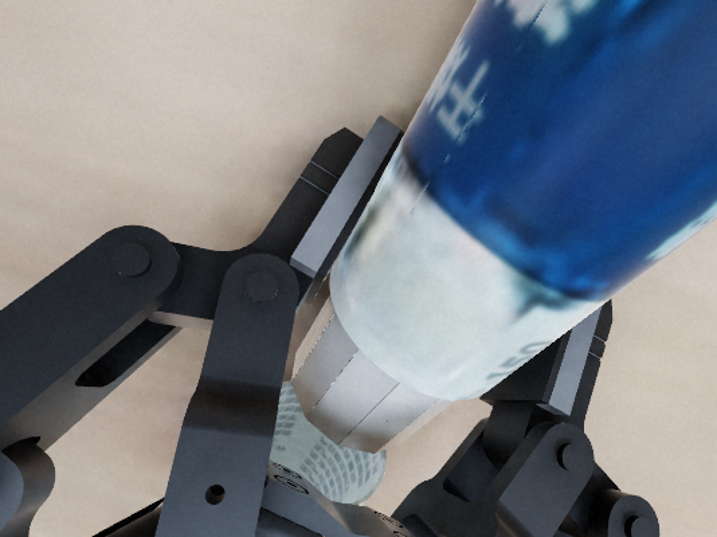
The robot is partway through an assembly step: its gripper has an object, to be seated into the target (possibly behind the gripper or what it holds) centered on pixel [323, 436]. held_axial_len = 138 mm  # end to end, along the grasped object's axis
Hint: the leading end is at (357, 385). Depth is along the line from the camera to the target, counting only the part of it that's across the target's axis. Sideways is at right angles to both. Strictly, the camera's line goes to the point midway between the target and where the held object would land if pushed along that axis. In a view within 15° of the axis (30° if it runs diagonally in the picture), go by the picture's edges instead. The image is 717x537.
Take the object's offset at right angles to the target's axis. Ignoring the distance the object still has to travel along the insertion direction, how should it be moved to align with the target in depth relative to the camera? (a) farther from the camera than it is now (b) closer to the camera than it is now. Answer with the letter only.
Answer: b

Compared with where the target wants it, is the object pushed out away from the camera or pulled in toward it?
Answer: Pushed out

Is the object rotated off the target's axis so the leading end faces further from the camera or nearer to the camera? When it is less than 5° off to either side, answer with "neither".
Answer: further

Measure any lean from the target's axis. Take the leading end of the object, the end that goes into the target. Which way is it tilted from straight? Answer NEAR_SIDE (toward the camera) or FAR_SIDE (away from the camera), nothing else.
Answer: FAR_SIDE

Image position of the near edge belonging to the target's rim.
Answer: (285, 487)

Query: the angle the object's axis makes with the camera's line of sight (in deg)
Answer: 40.6

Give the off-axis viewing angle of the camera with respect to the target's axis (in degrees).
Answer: 41.0

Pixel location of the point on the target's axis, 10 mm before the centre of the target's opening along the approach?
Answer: (337, 418)

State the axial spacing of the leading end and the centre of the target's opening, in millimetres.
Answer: 22.6

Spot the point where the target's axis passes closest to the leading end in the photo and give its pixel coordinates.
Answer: (355, 393)

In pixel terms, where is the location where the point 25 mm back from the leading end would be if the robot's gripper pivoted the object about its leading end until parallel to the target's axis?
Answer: (401, 327)

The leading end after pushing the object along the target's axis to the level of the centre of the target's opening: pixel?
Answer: (326, 428)

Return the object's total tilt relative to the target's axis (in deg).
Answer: 9.4
